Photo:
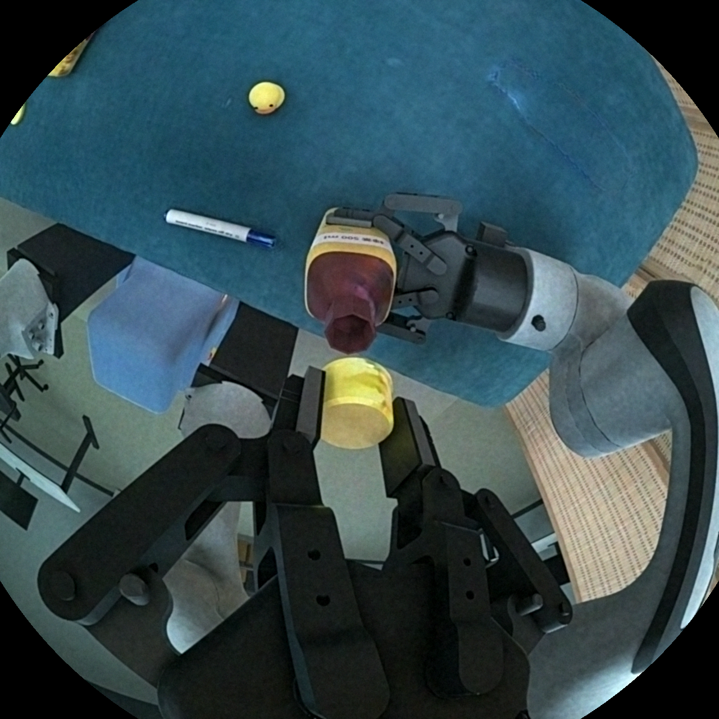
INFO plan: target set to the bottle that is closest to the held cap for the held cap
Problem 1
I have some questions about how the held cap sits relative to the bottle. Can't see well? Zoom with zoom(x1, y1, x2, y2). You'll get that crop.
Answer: zoom(230, 270, 400, 440)
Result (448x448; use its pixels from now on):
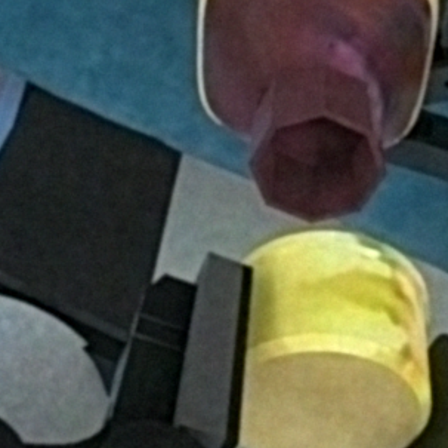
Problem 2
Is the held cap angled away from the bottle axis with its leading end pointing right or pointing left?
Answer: Right
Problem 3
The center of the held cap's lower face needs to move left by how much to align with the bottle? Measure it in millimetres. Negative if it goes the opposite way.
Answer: 1
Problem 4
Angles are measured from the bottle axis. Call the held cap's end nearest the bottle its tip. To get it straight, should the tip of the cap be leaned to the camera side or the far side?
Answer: Lean it 2° to the camera side.
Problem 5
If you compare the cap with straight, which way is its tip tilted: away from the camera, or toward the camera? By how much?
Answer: Away from the camera, 2 degrees
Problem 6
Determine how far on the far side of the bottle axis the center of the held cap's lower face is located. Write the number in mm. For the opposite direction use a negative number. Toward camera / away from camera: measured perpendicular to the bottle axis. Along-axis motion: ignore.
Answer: 1
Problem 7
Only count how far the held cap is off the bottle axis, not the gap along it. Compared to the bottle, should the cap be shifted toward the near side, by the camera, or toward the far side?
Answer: Toward the near side, 1 mm.
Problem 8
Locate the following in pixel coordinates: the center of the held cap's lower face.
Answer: (326, 308)
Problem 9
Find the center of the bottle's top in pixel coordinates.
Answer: (317, 169)
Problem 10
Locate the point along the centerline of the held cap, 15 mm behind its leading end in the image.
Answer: (325, 378)
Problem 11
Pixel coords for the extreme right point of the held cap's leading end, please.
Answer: (428, 309)
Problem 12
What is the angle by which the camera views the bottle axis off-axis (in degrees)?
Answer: 35 degrees
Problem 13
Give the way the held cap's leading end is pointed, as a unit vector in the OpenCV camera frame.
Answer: [0.00, -0.61, 0.79]
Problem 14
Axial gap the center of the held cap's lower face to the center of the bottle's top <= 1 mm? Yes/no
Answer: No
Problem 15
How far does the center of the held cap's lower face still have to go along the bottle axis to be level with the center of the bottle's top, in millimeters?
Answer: 38 mm
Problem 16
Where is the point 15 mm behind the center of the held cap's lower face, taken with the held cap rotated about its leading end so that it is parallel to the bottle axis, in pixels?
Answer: (328, 380)
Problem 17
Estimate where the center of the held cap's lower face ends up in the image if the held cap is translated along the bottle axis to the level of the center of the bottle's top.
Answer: (324, 174)
